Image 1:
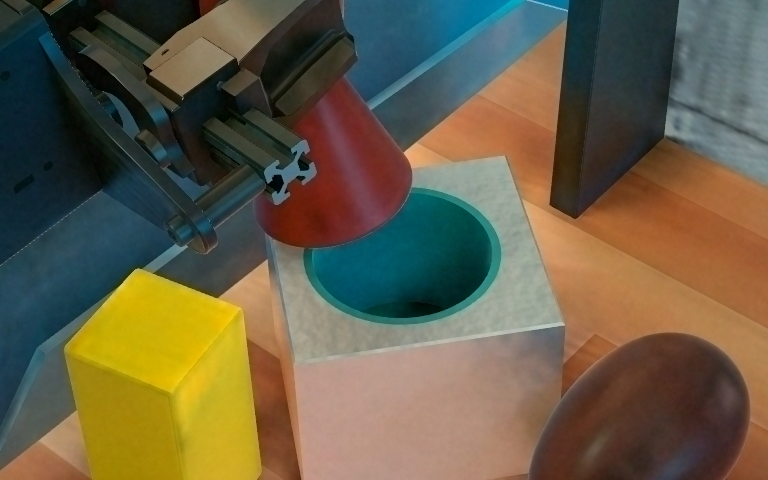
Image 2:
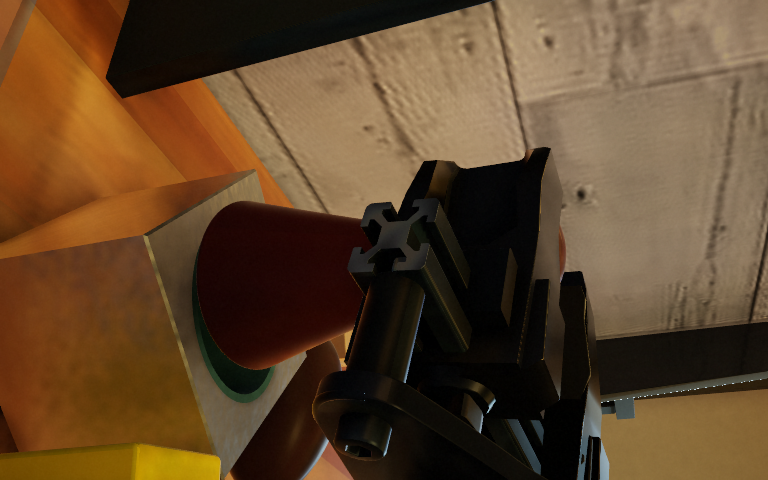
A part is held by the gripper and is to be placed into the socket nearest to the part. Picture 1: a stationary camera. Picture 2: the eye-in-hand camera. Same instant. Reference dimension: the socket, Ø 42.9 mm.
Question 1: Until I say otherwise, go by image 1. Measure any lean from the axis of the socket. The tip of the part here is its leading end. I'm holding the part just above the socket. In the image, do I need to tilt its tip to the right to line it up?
No

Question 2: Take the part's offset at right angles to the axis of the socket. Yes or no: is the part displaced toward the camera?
No

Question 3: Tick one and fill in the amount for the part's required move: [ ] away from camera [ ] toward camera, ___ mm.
Toward camera, 8.8 mm

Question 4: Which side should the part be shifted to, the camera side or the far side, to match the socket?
The camera side, 8.8 mm.

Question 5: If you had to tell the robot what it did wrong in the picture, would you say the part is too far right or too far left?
I'd say it's too far left.

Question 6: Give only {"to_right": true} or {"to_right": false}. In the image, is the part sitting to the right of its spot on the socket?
{"to_right": false}

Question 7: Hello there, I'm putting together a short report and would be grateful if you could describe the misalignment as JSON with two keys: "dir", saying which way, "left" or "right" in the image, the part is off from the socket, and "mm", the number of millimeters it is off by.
{"dir": "left", "mm": 15.7}
